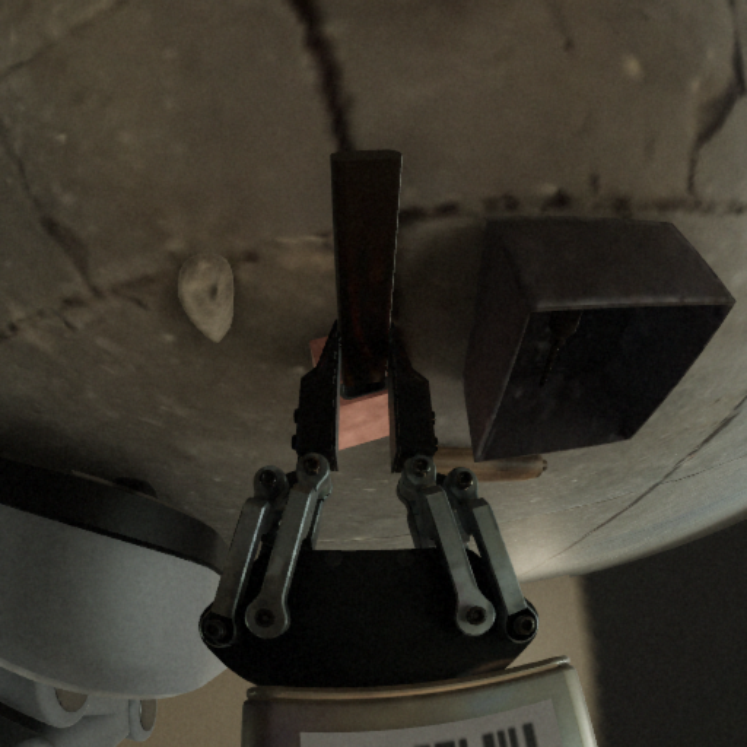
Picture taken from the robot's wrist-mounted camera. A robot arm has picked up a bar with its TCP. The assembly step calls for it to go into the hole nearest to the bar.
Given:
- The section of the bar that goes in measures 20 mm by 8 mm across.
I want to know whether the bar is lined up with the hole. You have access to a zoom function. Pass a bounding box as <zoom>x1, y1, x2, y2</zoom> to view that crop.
<zoom>210, 220, 460, 470</zoom>
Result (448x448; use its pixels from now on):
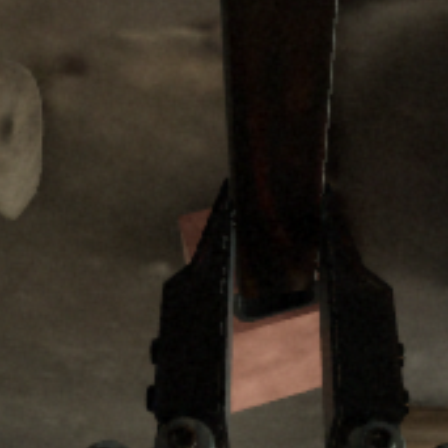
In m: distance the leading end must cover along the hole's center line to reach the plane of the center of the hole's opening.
0.0133 m
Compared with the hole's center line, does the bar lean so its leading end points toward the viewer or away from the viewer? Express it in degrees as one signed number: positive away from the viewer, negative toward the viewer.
-1
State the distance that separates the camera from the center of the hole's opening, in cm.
18.7 cm
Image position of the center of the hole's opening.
(276, 297)
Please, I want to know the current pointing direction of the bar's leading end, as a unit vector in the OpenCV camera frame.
[-0.03, 0.61, 0.79]
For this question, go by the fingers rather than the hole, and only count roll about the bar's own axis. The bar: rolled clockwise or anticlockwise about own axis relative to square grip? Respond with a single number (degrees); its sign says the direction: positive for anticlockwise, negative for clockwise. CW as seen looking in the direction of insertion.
11
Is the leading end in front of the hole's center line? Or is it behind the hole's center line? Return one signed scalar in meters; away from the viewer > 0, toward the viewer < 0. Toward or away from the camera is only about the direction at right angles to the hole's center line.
-0.0042
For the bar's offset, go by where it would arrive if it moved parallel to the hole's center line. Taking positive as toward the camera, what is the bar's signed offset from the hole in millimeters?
+4.2 mm
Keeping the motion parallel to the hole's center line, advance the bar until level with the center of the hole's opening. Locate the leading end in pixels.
(276, 310)
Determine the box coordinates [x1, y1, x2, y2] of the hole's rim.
[238, 278, 314, 317]
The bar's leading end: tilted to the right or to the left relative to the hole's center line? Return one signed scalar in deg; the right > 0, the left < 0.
-1
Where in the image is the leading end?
(276, 281)
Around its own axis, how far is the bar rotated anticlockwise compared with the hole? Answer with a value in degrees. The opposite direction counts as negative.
-6
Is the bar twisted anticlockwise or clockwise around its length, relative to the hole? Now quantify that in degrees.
Clockwise, 6°
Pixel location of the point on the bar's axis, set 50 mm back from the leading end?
(277, 126)
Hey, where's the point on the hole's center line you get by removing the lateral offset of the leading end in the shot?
(276, 268)
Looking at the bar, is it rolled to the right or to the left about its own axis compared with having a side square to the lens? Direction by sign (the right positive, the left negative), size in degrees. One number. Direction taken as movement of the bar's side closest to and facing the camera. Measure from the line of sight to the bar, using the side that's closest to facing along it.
12
